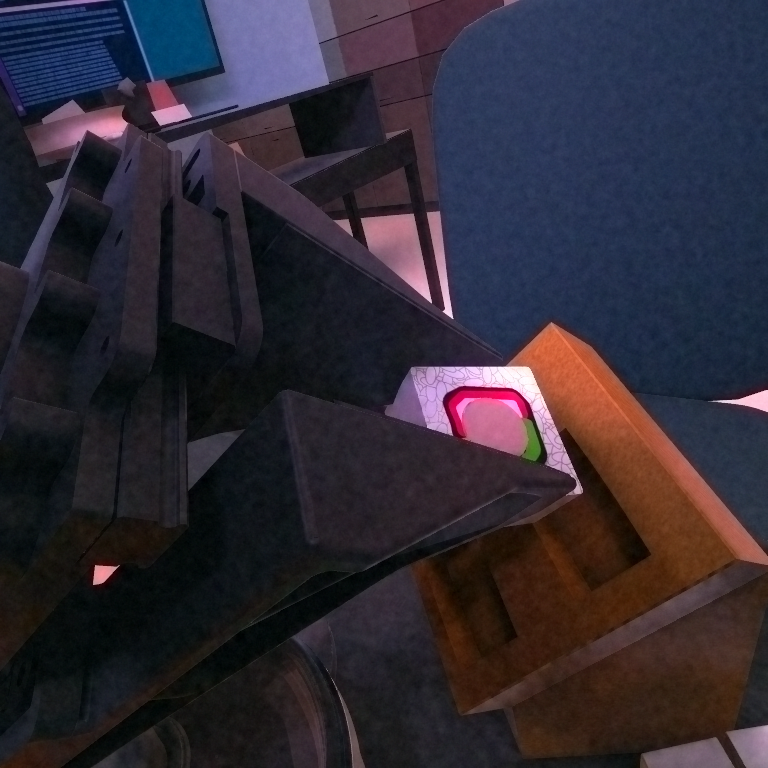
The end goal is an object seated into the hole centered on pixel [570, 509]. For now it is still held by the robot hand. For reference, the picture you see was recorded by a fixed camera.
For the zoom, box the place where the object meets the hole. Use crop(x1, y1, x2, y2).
crop(348, 330, 768, 750)
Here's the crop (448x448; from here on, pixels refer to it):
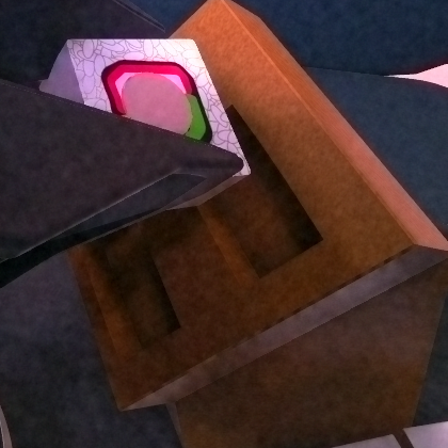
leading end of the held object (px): (197, 121)
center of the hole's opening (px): (236, 191)
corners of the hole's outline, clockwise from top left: (169, 155), (233, 103), (325, 238), (241, 290)
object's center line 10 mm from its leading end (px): (164, 123)
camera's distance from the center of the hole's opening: 14.6 cm
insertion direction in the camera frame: [0.76, 0.27, 0.59]
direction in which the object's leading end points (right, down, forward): [0.93, -0.01, 0.37]
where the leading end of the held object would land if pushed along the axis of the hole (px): (216, 128)
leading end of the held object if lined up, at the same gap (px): (217, 186)

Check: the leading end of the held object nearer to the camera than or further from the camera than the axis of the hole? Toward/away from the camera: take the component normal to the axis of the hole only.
further

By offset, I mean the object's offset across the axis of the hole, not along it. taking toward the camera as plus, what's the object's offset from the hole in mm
-10.1 mm

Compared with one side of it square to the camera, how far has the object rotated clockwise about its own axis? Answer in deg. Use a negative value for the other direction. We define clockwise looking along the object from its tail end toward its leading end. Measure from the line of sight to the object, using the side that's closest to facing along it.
-24

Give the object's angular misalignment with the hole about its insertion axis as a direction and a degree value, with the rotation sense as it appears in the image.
clockwise 13 deg

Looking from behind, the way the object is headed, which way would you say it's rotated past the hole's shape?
Clockwise.

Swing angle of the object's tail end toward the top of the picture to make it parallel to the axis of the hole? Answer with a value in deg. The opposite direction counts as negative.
18

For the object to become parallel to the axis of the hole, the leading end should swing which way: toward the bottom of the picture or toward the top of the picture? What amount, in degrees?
down, 18 degrees

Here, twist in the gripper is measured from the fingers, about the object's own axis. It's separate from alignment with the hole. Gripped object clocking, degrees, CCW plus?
-10°

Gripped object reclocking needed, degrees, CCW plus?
+10°

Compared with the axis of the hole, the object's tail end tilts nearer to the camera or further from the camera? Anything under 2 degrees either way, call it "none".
further

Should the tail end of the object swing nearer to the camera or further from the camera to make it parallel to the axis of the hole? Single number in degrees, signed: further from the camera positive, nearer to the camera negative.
-15
